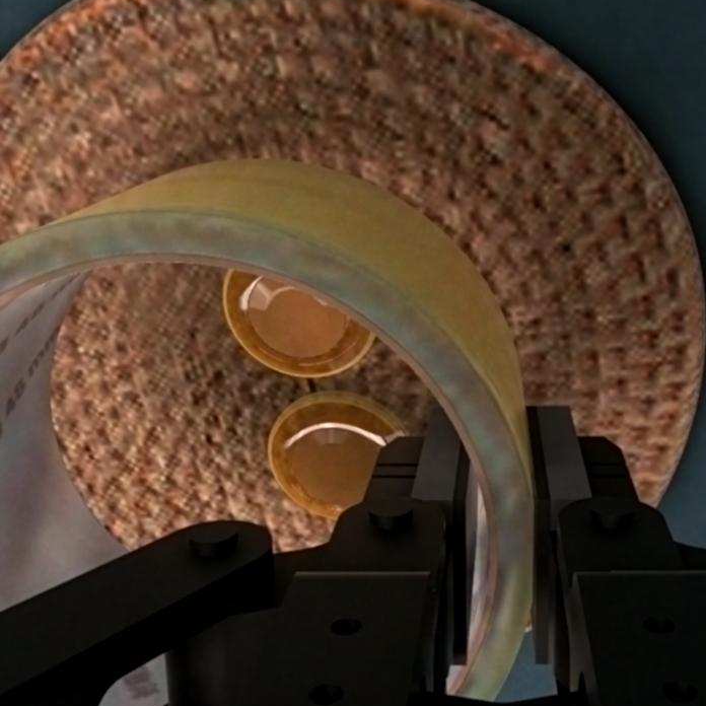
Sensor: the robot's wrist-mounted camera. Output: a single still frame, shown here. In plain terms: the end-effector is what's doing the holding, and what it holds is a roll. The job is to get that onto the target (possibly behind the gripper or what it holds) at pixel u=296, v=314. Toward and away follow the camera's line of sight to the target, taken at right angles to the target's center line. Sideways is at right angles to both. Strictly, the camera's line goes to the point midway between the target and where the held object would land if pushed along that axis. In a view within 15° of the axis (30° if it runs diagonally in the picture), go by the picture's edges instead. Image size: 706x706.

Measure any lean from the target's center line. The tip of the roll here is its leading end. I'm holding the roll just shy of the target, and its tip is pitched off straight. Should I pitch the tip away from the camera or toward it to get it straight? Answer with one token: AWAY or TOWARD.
TOWARD

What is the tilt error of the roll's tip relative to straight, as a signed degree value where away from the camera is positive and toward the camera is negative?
+12°

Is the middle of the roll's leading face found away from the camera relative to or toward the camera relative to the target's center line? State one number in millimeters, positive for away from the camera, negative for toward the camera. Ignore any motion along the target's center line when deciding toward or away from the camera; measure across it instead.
9.6

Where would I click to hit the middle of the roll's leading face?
(271, 410)

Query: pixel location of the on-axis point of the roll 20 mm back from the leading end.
(245, 455)

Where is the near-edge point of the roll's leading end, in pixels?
(403, 200)

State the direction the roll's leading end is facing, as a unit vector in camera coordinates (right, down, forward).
[-0.03, -0.25, 0.97]

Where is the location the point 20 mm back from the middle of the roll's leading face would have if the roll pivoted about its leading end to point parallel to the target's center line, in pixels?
(233, 475)

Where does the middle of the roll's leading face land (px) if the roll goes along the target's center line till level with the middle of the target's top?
(298, 366)
